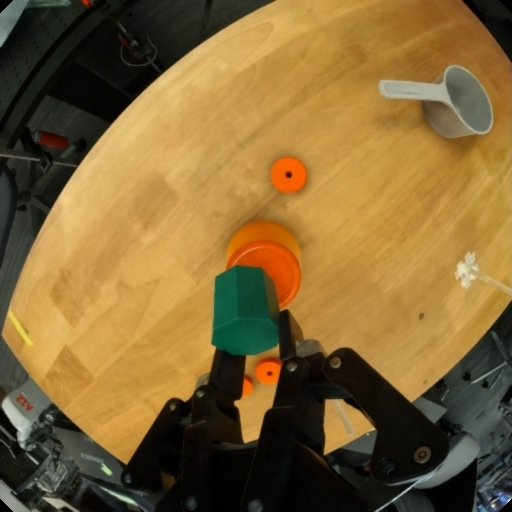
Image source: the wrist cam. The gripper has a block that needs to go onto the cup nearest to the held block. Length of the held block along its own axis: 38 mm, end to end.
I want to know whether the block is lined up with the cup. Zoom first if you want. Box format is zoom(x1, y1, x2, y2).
zoom(130, 190, 330, 390)
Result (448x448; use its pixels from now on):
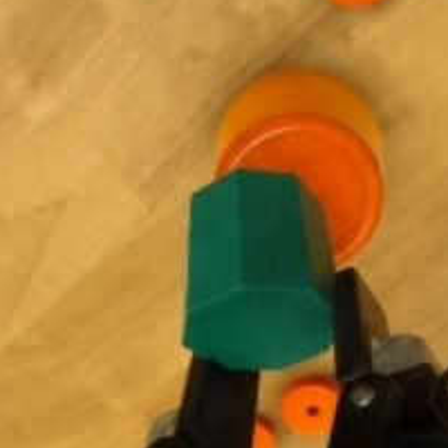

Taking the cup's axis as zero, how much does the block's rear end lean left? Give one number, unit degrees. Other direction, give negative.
-11

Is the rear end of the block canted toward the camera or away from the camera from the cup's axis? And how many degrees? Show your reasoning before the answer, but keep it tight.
If it were straight, the block would be seen about 19° from end-on
It's seen about 47° from end-on
Its rear end leans 47 - 19 = 28° away from the camera, so its leading end points toward the camera
Answer: 28° away
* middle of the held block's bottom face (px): [254, 218]
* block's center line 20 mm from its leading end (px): [258, 274]
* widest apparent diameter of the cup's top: 160 px
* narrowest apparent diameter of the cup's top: 152 px
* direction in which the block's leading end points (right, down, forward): [-0.09, -0.63, 0.77]
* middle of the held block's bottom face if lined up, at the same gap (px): [297, 225]
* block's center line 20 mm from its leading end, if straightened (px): [247, 244]
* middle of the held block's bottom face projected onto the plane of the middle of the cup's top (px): [260, 196]
